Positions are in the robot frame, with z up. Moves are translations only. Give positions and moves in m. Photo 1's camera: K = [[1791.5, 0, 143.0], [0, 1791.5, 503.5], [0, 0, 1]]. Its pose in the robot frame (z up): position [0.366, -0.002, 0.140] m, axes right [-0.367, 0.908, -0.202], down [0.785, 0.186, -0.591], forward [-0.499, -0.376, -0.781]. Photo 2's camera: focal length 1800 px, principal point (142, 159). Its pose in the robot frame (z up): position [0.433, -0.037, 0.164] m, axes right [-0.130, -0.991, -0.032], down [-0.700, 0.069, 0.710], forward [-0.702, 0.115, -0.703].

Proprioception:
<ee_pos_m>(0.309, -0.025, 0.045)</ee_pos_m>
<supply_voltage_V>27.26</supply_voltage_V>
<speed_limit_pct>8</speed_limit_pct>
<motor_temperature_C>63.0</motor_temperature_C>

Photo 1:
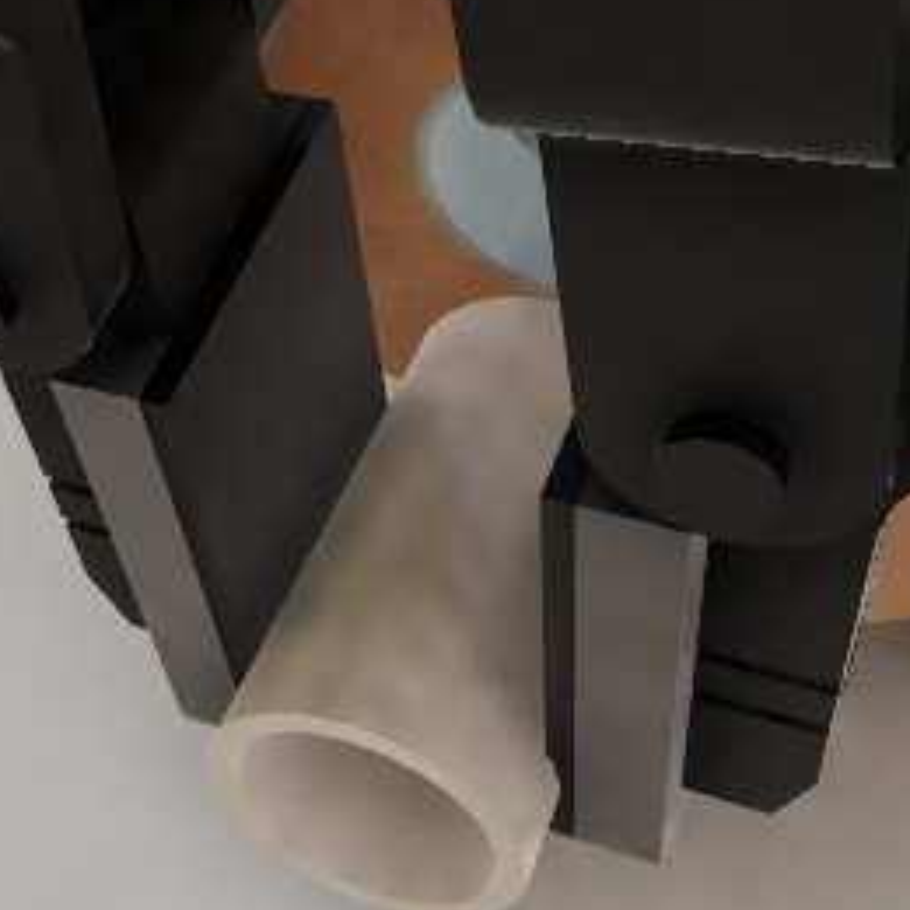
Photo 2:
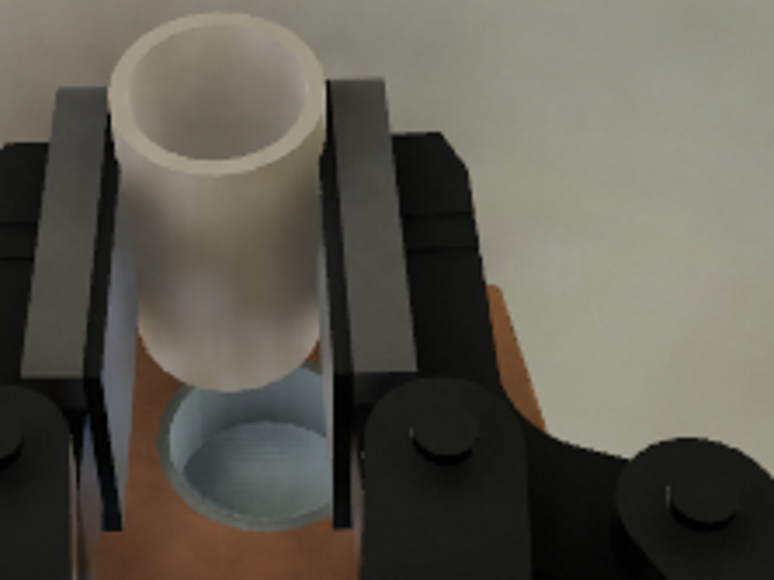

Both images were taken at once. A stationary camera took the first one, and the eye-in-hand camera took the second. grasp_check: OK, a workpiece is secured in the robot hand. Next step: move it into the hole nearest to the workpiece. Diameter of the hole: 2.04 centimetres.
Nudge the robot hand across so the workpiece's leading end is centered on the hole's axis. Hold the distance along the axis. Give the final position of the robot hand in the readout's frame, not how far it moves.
(0.309, -0.028, 0.050)
